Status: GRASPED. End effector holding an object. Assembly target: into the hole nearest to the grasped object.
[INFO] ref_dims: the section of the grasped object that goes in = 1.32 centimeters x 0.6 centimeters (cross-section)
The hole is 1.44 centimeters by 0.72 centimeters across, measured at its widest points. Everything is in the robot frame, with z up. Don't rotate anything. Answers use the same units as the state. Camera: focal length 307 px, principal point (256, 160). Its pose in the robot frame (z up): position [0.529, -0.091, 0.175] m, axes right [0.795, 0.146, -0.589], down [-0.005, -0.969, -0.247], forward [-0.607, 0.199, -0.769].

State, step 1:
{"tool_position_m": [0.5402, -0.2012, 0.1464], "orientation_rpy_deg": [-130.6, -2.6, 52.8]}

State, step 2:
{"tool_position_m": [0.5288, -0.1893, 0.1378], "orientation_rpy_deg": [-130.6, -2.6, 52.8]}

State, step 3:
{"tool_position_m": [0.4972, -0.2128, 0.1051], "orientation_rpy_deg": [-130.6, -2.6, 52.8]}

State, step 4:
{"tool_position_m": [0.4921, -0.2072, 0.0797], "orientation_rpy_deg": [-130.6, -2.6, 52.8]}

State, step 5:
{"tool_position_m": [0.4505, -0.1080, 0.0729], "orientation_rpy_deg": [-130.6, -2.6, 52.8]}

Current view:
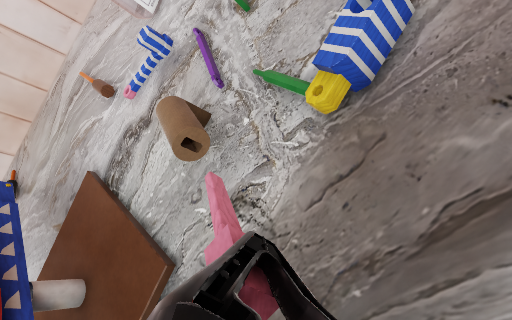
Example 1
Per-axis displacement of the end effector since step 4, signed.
[-0.0416, 0.0992, -0.0068]

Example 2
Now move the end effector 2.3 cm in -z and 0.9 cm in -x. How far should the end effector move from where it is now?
[-0.0090, 0.0000, -0.0230]

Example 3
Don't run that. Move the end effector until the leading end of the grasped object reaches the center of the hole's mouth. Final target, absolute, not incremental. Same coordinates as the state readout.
[0.4256, -0.0868, 0.0730]

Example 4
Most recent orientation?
[-130.6, -2.6, 52.8]
